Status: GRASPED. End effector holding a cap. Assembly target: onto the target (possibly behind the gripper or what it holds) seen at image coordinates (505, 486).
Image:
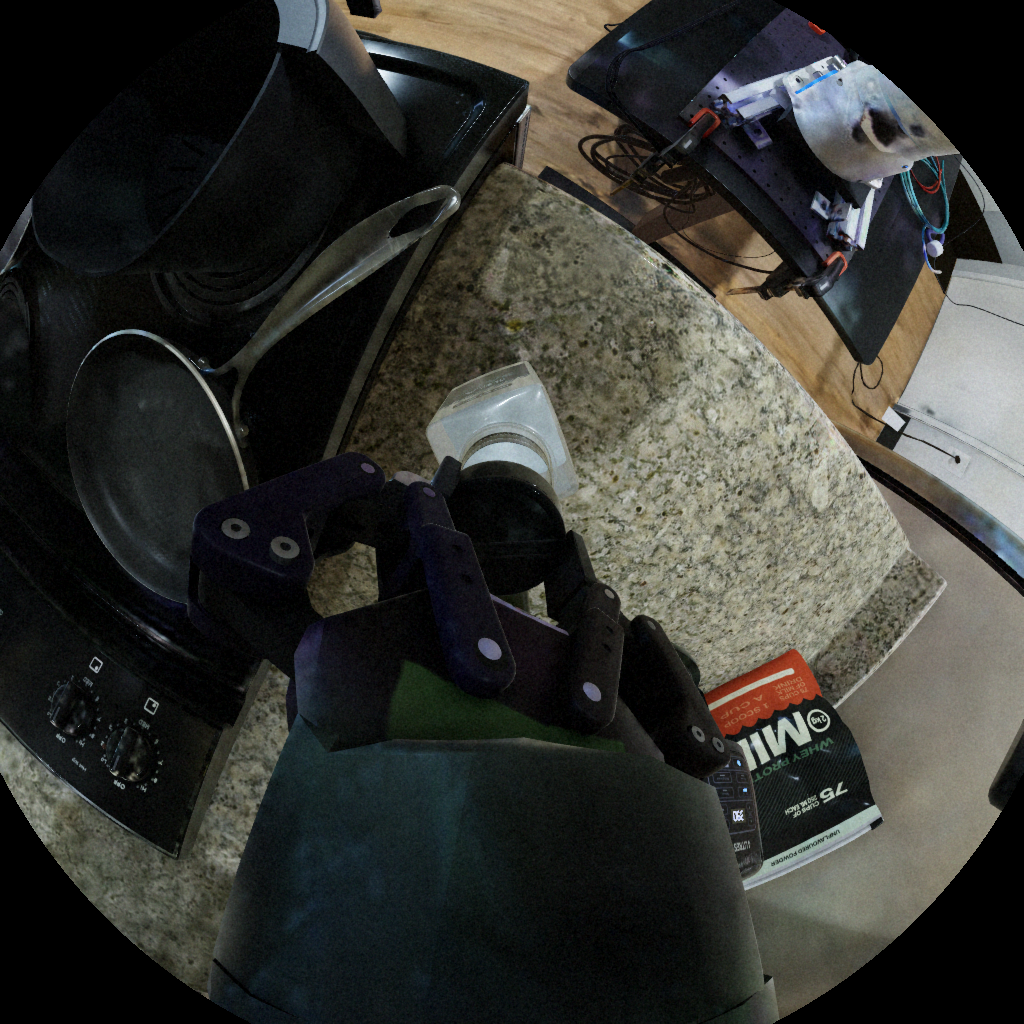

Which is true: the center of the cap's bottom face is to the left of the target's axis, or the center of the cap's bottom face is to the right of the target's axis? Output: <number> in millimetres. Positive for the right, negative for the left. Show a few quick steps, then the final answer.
Leading end at (498, 519), target at (505, 486)
Gap along the axis ≈ 28.6 mm
Pushed straight on, it lands at (499, 491)
Its miss has a component of 6.2 px to the left
Scale that way ≈ 2.02 px/mm
Offset = 6.2 / 2.02 = 3.1 mm
So: -3.1
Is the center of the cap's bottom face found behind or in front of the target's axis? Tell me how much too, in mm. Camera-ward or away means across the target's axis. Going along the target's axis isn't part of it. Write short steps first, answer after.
Leading end at (498, 519), target at (505, 486)
Gap along the axis ≈ 28.6 mm
Pushed straight on, it lands at (499, 491)
Its miss has a component of 5.0 px away from the viewer
Scale that way ≈ 1.84 px/mm
Offset = 5.0 / 1.84 = 2.7 mm
So: Behind, 2.7 mm
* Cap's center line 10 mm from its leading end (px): (497, 531)
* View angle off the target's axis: 24 degrees
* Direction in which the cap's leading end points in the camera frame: [0.02, -0.46, 0.89]
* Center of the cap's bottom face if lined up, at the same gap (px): (506, 513)
